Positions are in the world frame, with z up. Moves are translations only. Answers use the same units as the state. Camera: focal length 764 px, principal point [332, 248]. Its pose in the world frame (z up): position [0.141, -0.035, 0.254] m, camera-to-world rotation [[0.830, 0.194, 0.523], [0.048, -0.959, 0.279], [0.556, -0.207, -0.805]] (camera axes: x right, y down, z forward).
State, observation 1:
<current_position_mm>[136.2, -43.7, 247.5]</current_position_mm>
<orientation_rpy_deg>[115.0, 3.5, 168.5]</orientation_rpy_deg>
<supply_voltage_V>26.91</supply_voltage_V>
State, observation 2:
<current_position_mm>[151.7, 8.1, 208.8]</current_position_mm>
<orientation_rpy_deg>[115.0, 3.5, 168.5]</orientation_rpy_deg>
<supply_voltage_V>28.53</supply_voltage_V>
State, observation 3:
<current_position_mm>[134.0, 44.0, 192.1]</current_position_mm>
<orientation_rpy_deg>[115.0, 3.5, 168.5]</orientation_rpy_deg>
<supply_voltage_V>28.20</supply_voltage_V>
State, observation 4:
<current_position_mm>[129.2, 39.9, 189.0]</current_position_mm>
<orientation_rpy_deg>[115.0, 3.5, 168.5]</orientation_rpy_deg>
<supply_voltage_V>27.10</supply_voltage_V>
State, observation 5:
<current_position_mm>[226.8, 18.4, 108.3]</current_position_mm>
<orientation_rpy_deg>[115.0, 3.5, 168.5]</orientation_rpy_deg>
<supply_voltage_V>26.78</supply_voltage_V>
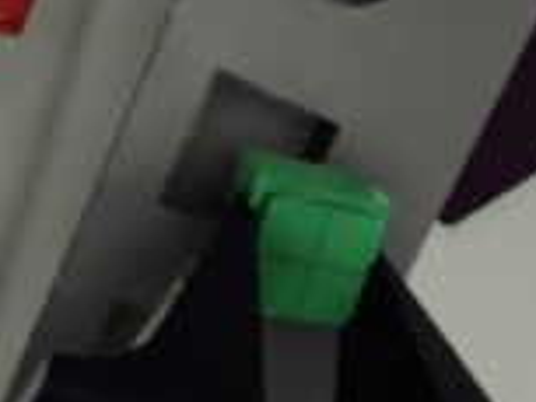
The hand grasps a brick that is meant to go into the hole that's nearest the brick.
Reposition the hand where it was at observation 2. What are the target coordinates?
[151.7, 8.1, 208.8]
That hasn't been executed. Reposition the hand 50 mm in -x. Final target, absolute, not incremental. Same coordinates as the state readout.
[176.8, 18.4, 108.3]
